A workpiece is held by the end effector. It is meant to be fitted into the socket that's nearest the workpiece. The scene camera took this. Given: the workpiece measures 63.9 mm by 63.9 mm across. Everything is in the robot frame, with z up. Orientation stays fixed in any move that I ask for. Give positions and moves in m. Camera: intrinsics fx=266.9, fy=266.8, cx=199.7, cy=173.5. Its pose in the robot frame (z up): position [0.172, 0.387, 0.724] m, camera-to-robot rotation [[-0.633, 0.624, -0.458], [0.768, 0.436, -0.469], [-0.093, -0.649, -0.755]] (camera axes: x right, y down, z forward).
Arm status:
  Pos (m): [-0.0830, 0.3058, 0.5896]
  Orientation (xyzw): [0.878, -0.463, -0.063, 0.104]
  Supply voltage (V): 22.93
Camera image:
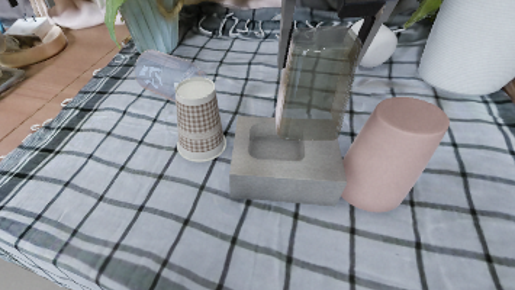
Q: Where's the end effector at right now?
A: [-0.0830, 0.3058, 0.5896]
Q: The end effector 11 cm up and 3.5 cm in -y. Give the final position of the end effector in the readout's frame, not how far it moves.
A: [-0.0830, 0.2708, 0.6996]
